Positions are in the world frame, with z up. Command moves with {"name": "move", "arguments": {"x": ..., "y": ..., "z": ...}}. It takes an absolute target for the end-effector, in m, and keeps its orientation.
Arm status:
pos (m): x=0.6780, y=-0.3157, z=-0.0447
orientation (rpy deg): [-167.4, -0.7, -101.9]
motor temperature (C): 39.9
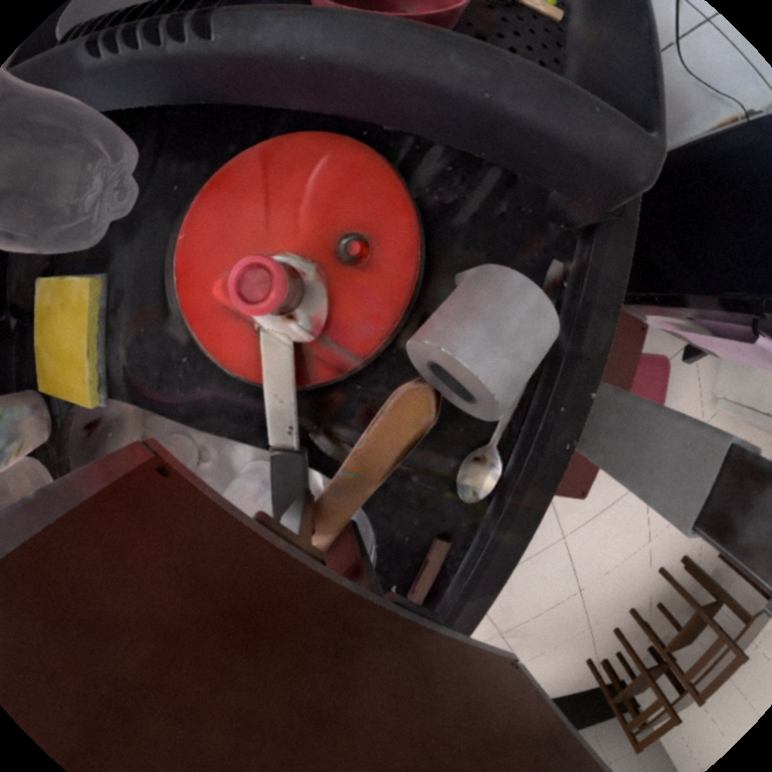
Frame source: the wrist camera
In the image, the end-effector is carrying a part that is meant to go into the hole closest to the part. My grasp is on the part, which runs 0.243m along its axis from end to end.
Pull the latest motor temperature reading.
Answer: 39.9 C
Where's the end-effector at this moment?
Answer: x=0.6780, y=-0.3157, z=-0.0447
